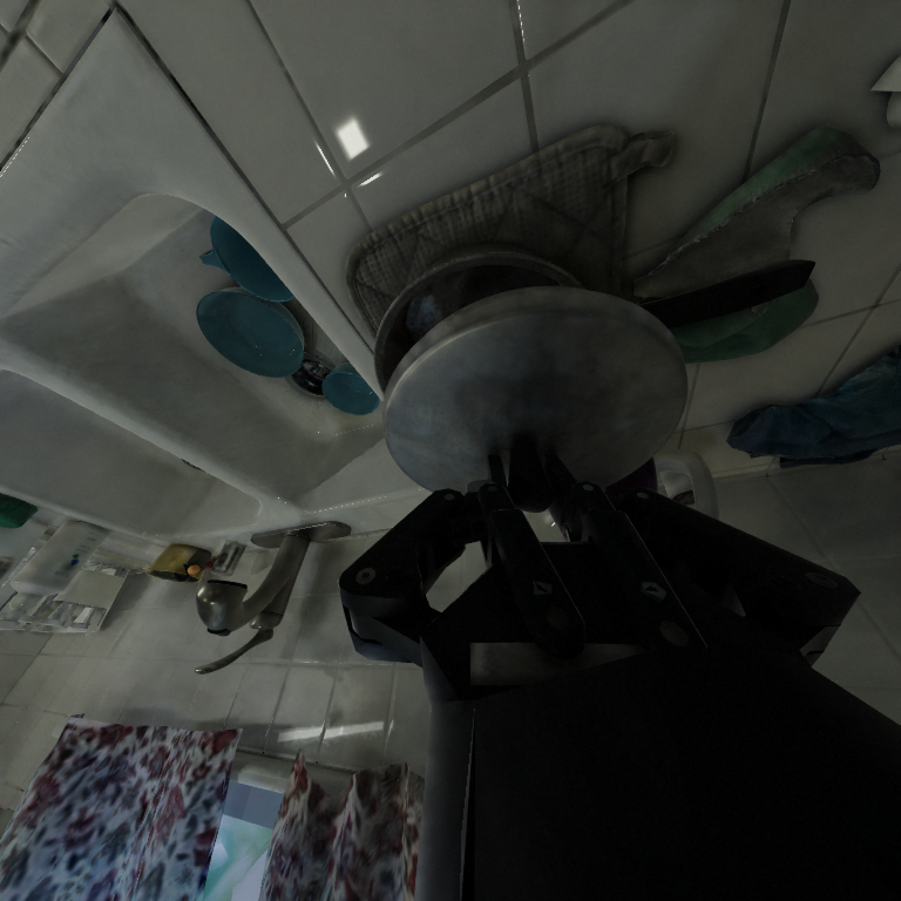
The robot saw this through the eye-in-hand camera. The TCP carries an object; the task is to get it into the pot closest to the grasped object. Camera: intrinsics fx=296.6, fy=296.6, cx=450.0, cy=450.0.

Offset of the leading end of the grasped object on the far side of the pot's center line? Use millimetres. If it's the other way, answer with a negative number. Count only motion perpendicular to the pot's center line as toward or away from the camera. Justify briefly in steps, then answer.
Leading end at (518, 415), pot at (487, 377)
Gap along the axis ≈ 51.3 mm
Pushed straight in, it lands at (511, 363)
Its miss has a component of 10.6 px to the near side
Scale that way ≈ 1.13 px/mm
Offset = 10.6 / 1.13 = 9.4 mm
Answer: -9.4

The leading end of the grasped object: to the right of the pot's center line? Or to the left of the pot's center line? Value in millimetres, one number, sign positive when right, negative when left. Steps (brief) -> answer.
Leading end at (518, 415), pot at (487, 377)
Gap along the axis ≈ 51.3 mm
Pushed straight in, it lands at (511, 363)
Its miss has a component of 25.3 px right
Scale that way ≈ 1.4 px/mm
Offset = 25.3 / 1.4 = 18.1 mm
Answer: 18.1

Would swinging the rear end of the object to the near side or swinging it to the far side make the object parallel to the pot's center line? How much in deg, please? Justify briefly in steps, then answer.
If it were straight, the object would be seen about 46° from end-on
It's seen about 46° from end-on
Its rear end leans 46 - 46 = 0°
Answer: 0°
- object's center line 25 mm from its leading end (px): (524, 447)
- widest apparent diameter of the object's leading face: 270 px
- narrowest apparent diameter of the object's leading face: 188 px
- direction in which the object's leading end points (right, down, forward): [0.02, -0.79, 0.61]
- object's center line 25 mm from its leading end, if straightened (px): (523, 447)
